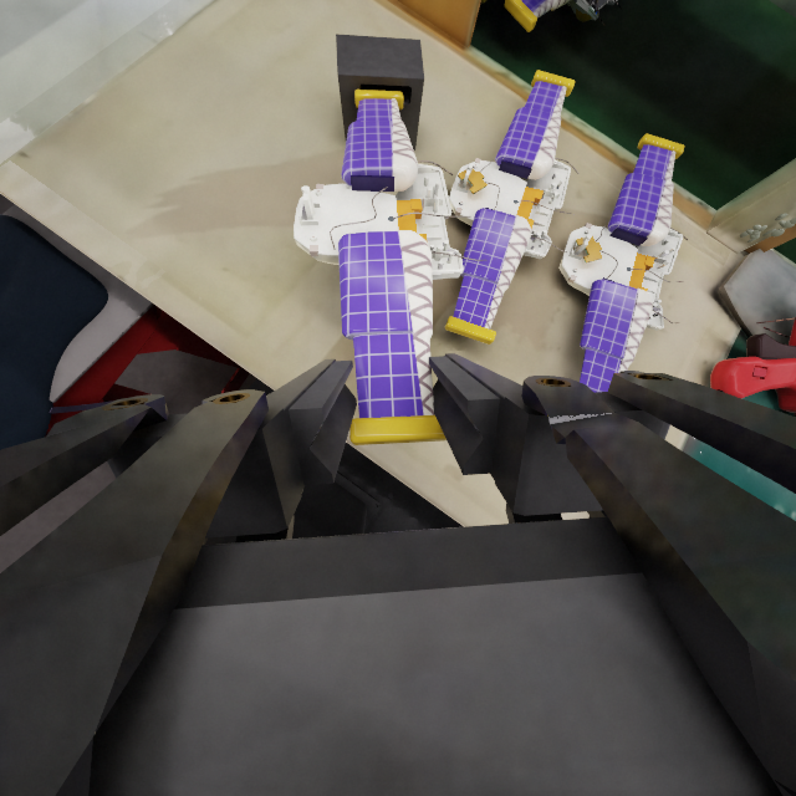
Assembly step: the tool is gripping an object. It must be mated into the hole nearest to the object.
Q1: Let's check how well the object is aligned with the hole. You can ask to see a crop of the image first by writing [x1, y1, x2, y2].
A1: [260, 50, 500, 290]
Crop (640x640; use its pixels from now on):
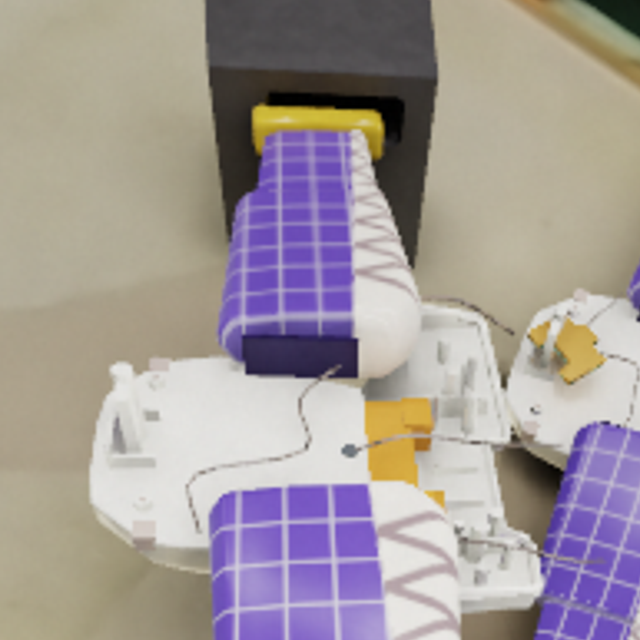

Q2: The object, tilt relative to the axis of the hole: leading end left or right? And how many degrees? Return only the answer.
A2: 0 deg

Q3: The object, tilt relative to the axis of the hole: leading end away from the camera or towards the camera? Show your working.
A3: Leading end at (317, 125)
50 mm back along its center line: (323, 207)
If it were straight, that would be at (327, 257)
The difference has a component of 46.8 px towards the camera
At about 4.02 px/mm, that's 46.8 / 4.02 = 11.6 mm
Its rear end leans asin(11.6 / 50) = 13° that way, so its leading end points away from the camera
Final answer: away

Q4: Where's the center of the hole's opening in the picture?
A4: (335, 119)

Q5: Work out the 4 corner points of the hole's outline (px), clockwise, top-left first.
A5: (265, 90), (405, 97), (401, 147), (268, 141)

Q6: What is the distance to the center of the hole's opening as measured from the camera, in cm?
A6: 33.1 cm

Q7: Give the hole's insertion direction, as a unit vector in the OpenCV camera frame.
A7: [-0.07, -0.99, 0.14]

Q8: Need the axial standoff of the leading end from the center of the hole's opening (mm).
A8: 1.8 mm

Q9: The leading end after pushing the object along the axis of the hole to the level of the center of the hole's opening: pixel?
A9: (317, 121)
